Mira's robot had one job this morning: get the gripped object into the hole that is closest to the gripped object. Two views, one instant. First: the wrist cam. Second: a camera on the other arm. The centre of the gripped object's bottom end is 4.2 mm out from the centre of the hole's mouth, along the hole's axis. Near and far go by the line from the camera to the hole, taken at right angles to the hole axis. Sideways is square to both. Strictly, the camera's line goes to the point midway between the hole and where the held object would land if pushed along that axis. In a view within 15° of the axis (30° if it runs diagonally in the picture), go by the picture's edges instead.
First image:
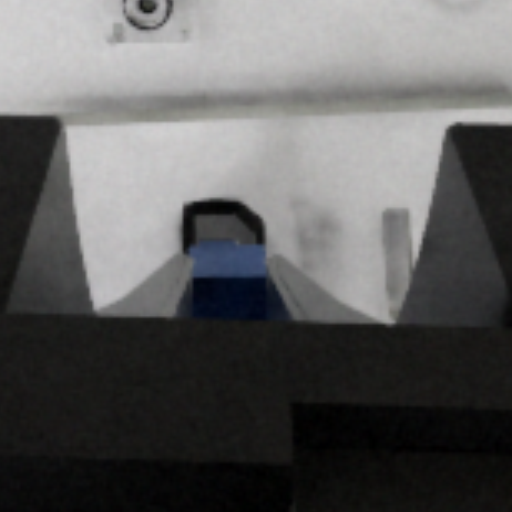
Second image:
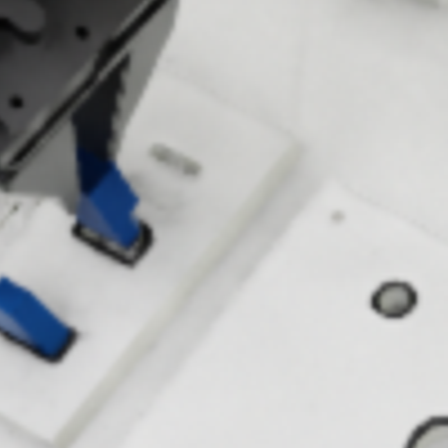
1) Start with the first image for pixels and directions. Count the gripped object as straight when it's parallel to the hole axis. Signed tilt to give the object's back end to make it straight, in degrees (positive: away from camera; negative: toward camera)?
+5°
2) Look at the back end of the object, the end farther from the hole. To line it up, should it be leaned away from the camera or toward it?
Away
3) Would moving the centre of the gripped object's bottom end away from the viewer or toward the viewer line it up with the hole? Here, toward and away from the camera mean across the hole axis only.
toward
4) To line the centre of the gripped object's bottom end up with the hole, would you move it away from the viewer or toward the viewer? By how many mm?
2.0 mm toward
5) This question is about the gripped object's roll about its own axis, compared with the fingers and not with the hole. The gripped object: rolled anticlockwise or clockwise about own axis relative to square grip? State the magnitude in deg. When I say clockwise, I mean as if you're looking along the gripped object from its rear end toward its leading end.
2 degrees anticlockwise
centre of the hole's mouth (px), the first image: (226, 274)
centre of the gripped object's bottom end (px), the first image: (228, 298)
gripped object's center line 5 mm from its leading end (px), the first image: (228, 309)
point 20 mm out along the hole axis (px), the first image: (230, 332)
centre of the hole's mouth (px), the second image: (115, 232)
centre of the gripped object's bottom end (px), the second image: (115, 226)
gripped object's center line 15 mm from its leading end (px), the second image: (90, 190)
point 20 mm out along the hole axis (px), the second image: (88, 186)
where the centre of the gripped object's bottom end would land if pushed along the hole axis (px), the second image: (120, 235)
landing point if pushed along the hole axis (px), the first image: (227, 287)
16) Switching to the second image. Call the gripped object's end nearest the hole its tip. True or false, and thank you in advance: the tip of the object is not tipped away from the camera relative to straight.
True
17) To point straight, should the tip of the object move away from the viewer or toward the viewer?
away
